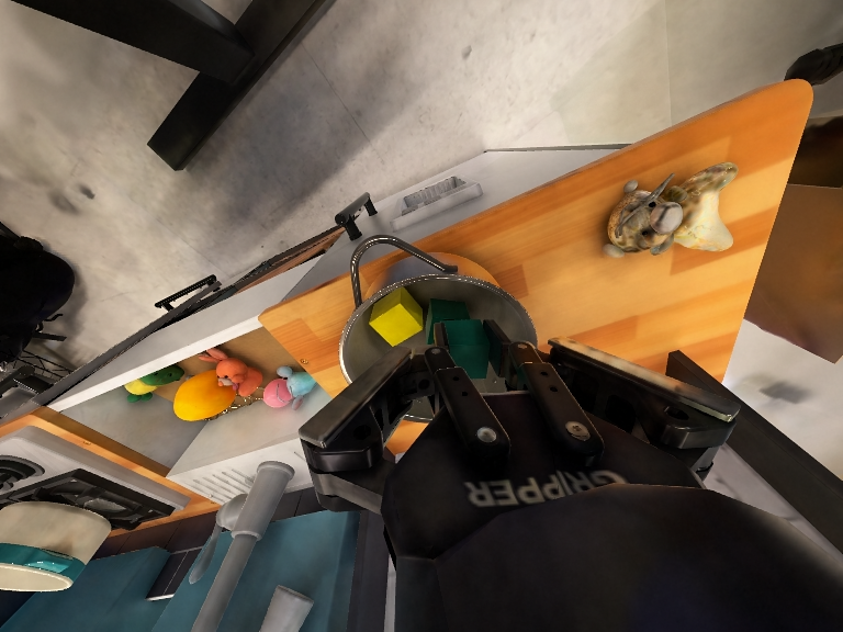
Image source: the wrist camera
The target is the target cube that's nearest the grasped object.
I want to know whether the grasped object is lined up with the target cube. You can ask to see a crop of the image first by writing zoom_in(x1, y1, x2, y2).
zoom_in(400, 280, 520, 400)
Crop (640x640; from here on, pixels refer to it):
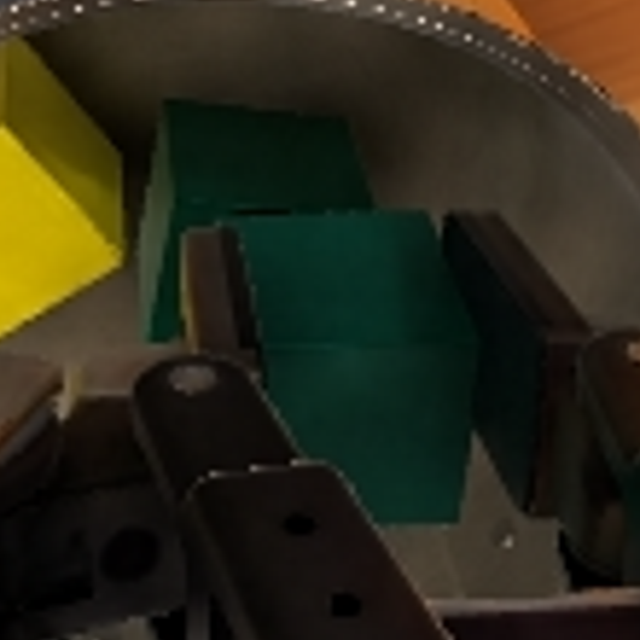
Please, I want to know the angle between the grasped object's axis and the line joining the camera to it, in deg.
37 degrees
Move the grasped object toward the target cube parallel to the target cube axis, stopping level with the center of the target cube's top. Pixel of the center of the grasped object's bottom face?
[308, 281]
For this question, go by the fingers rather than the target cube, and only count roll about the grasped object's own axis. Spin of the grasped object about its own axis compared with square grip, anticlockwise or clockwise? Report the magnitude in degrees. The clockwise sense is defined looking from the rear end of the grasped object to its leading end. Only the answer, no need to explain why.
Clockwise, 1 degree
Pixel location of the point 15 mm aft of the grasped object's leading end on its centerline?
[332, 368]
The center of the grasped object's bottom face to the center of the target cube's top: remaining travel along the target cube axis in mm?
4.4 mm
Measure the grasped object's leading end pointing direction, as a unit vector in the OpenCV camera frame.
[-0.04, -0.51, 0.86]
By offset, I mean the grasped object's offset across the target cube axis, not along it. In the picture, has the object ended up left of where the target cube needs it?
No
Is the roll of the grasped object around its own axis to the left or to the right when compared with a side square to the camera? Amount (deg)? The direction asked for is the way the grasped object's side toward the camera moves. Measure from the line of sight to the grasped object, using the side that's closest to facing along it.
Right, 17 degrees
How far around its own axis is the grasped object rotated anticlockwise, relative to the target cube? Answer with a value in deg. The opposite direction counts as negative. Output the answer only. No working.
9
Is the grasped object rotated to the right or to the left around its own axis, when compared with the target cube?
Left
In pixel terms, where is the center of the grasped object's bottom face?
[313, 300]
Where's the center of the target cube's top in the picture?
[258, 294]
